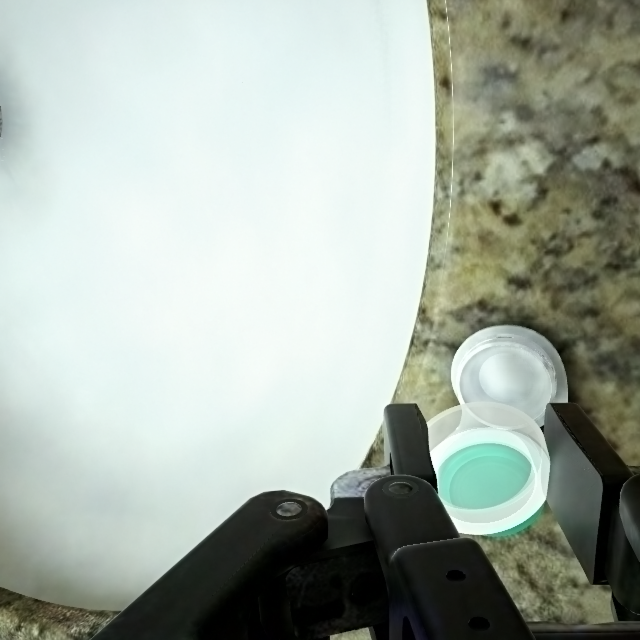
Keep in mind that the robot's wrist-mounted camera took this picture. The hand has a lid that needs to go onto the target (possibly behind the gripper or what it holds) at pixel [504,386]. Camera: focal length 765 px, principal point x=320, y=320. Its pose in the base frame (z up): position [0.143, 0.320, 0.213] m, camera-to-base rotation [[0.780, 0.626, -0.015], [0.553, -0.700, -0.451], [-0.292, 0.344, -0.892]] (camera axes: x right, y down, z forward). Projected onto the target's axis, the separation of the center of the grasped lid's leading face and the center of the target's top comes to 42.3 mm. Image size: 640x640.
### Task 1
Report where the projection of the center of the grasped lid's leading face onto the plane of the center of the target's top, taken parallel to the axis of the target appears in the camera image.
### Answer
x=493, y=382
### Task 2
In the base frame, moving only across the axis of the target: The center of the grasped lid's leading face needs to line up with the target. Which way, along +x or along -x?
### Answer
+x
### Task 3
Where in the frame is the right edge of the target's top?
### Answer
x=555, y=397
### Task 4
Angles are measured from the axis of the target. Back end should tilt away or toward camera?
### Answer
toward
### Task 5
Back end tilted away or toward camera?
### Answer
away
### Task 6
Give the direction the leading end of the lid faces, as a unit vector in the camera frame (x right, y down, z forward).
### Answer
[0.01, -0.46, 0.89]
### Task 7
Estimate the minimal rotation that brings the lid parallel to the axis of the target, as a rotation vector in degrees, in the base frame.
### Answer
[4, -17, 0]
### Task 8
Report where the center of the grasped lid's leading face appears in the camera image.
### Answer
x=476, y=459
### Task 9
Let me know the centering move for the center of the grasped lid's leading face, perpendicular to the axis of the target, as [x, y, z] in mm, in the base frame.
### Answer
[3.1, 1.0, 0.0]
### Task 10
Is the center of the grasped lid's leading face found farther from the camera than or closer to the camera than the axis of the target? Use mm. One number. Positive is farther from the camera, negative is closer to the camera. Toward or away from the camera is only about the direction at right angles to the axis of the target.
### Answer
-0.7
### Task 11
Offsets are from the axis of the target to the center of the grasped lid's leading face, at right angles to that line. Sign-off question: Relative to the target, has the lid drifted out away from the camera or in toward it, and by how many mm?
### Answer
In toward the camera, 0.7 mm
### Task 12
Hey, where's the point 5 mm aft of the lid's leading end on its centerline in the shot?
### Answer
x=480, y=473
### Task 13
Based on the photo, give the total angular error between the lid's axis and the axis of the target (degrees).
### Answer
18°
